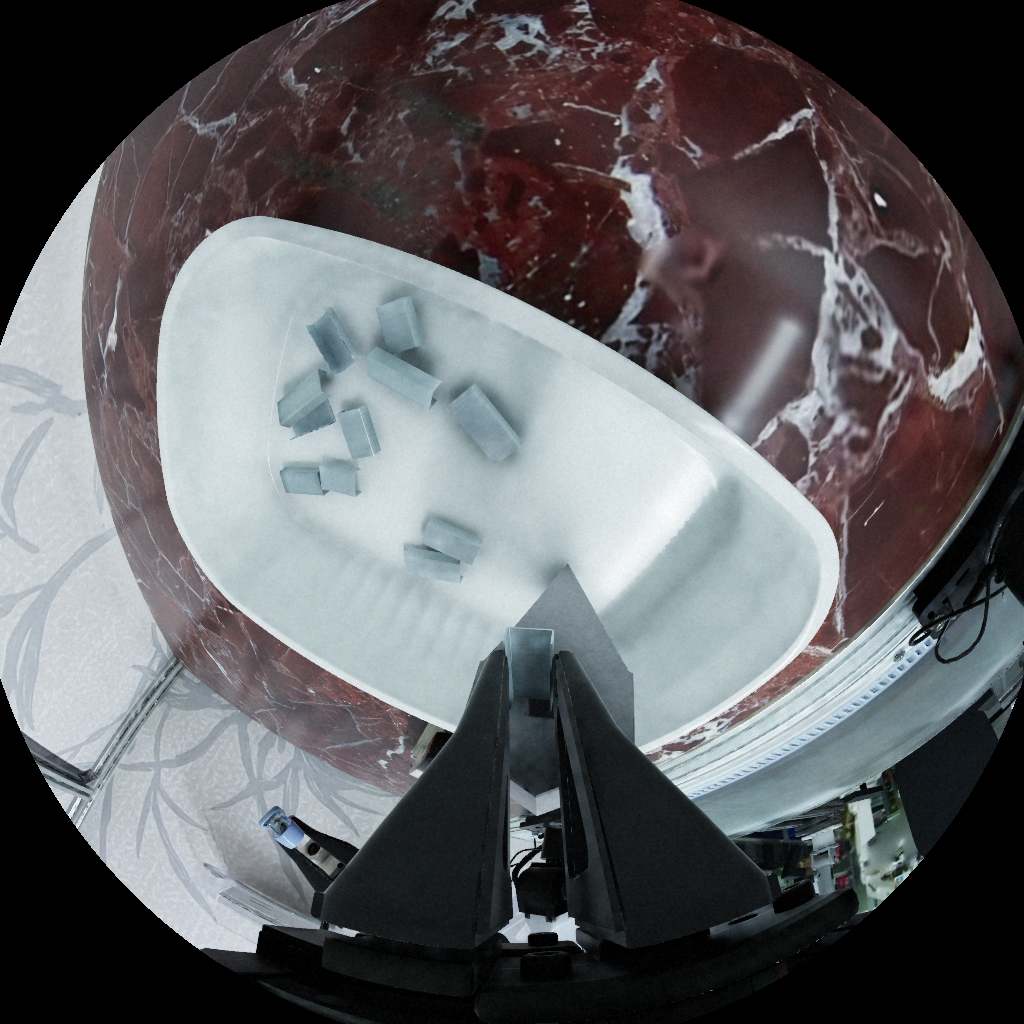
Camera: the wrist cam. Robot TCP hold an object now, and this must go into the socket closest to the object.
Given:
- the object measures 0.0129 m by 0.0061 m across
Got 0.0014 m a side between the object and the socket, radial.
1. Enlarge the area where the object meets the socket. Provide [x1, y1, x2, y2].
[450, 570, 630, 750]
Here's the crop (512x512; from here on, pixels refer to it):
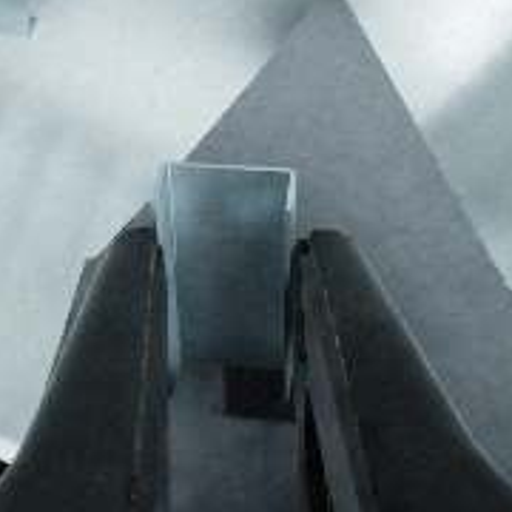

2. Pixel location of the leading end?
(231, 383)

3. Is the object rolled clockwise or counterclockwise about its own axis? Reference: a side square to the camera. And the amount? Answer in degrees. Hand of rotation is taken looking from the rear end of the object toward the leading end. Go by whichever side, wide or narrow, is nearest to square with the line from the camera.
9° clockwise

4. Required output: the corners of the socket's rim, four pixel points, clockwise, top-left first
(222, 349), (359, 360), (352, 427), (209, 414)

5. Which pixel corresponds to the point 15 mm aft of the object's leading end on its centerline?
(228, 291)

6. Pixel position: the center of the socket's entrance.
(285, 388)

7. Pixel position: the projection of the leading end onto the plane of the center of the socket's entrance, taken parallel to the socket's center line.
(231, 392)

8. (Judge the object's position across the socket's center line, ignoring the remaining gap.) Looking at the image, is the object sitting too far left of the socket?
Yes

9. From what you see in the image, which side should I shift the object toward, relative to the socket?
The right

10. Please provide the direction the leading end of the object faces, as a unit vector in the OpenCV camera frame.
[0.05, 0.93, 0.36]

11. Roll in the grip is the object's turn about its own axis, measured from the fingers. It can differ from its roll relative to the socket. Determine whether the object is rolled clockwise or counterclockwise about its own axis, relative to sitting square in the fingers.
clockwise

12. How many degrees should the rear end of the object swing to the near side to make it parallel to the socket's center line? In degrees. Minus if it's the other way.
+10

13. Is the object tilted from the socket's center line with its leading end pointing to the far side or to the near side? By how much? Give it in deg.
10° to the near side

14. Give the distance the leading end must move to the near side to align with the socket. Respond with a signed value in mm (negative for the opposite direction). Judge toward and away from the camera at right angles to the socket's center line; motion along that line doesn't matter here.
-0.4
